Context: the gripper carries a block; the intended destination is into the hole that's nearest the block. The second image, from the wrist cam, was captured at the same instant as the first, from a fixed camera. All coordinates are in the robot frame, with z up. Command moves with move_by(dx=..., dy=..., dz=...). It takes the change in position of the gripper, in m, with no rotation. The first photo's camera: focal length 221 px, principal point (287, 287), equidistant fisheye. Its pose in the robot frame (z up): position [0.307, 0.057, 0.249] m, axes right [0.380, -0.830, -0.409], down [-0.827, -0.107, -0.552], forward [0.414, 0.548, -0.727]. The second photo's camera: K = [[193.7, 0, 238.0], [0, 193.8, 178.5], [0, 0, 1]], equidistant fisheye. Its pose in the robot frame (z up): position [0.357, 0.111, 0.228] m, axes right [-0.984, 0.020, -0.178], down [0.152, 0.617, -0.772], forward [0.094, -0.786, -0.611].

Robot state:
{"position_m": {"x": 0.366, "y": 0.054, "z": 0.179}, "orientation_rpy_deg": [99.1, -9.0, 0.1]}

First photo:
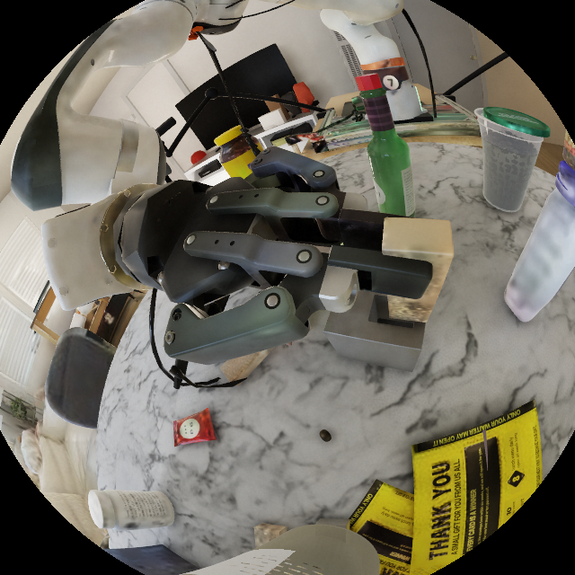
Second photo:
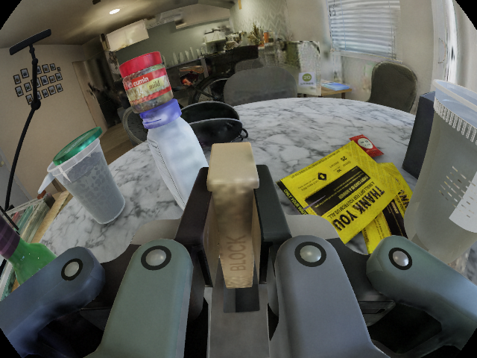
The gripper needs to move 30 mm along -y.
move_by(dx=0.000, dy=-0.030, dz=0.000)
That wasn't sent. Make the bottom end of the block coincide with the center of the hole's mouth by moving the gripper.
move_by(dx=-0.001, dy=0.011, dz=-0.004)
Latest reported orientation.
[99.1, -9.0, 0.1]
